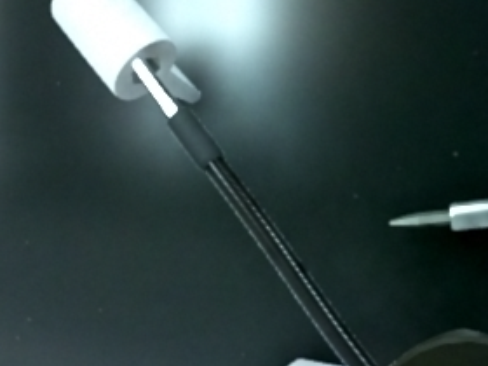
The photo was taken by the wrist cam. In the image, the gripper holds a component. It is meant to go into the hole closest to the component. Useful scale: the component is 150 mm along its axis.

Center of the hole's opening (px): [146, 70]
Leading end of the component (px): [136, 60]
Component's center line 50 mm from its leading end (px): [248, 212]
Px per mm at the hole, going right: 3.8
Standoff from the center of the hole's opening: 0 mm
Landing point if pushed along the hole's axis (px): [135, 59]
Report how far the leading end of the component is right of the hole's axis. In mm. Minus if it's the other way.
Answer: 0
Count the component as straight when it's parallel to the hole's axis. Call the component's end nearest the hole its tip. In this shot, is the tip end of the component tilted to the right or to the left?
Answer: It's tilted to the right.
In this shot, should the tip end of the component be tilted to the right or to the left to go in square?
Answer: It should be tilted to the left.
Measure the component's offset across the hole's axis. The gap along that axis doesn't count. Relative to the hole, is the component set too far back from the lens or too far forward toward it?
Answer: Too far forward toward the lens, 8 mm.
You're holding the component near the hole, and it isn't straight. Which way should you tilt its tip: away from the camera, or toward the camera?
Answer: toward
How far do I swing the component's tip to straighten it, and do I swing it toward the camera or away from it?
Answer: 2°, toward the camera
